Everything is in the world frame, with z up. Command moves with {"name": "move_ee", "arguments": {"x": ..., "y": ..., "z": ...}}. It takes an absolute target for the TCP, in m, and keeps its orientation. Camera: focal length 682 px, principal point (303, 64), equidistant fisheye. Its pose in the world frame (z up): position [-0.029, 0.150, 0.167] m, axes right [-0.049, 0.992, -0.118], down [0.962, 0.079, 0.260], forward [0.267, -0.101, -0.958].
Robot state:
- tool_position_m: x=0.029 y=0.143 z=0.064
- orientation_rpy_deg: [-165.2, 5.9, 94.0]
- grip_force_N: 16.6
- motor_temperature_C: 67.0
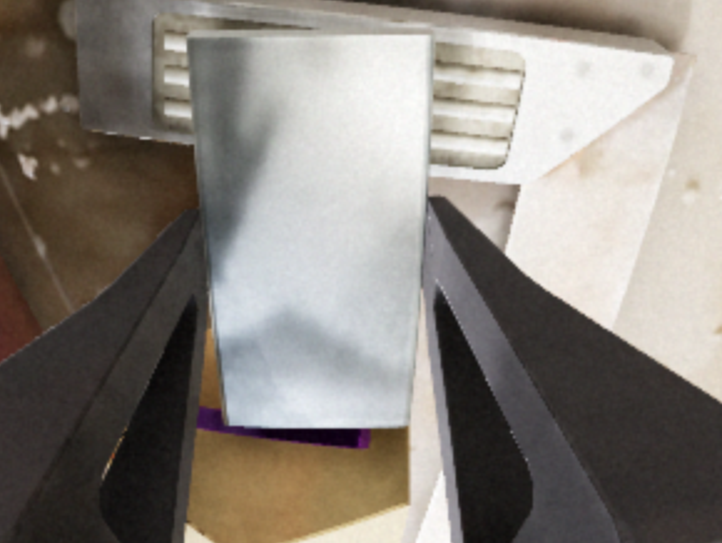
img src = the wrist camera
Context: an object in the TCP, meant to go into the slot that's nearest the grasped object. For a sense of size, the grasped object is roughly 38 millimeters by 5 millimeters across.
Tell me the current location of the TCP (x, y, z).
x=0.029 y=0.143 z=0.064
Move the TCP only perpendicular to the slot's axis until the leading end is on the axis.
{"name": "move_ee", "arguments": {"x": 0.029, "y": 0.133, "z": 0.062}}
